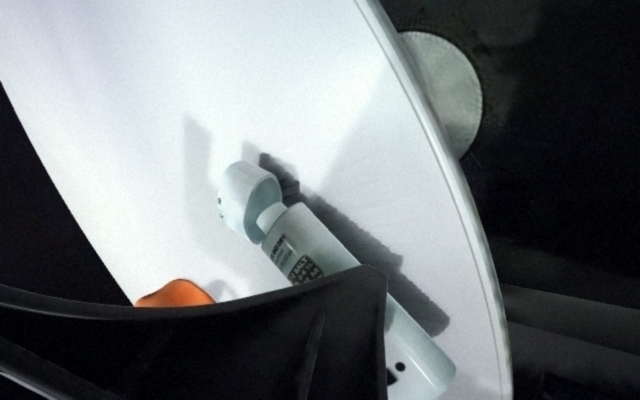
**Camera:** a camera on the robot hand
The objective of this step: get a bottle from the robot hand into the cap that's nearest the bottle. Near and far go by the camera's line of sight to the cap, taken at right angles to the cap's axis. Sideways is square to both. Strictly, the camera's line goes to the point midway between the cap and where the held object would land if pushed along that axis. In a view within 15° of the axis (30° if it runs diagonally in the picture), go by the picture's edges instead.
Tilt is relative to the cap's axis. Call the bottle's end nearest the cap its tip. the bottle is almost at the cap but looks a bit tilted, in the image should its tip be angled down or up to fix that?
its tip should be angled down.
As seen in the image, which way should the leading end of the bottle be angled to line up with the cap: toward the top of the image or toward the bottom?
bottom
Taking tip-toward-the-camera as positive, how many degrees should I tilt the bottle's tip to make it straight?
-10 degrees
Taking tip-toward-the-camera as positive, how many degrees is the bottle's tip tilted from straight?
10 degrees
